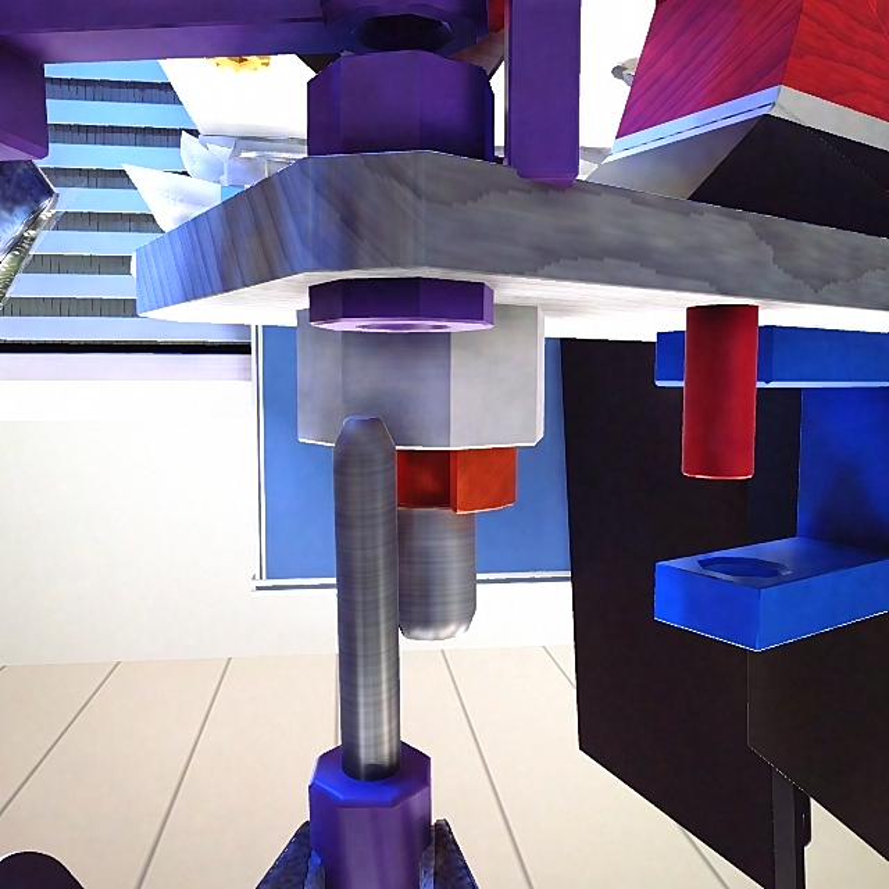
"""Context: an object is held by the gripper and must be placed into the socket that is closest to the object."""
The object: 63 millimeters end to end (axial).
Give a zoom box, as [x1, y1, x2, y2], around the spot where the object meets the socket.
[60, 280, 560, 780]
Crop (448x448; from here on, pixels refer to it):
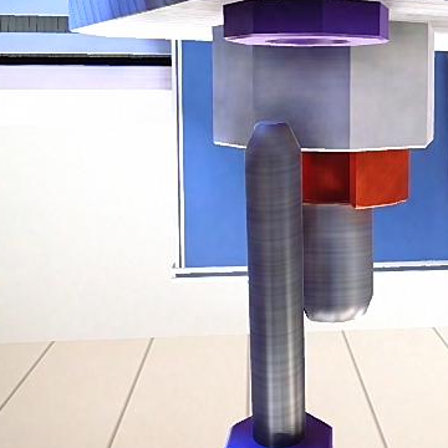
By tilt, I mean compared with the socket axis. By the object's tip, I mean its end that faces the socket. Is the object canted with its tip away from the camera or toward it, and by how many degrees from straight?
Tip toward the camera, 5°
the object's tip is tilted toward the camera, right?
yes
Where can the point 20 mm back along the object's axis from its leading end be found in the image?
x=275, y=278
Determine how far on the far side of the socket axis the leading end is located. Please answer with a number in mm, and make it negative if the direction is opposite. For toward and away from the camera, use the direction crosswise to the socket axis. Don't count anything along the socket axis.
3
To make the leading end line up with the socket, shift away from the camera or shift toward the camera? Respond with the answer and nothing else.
Toward
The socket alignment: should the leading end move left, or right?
Right
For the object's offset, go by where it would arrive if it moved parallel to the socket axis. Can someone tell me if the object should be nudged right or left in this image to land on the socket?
It should be nudged right.
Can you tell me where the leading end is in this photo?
x=272, y=122
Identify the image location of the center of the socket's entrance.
x=307, y=41
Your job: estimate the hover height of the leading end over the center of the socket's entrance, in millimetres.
10 mm
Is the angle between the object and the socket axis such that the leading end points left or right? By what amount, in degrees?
Left, 1°
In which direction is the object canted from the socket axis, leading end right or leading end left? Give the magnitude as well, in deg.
Left, 1°
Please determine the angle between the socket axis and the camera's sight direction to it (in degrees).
86°
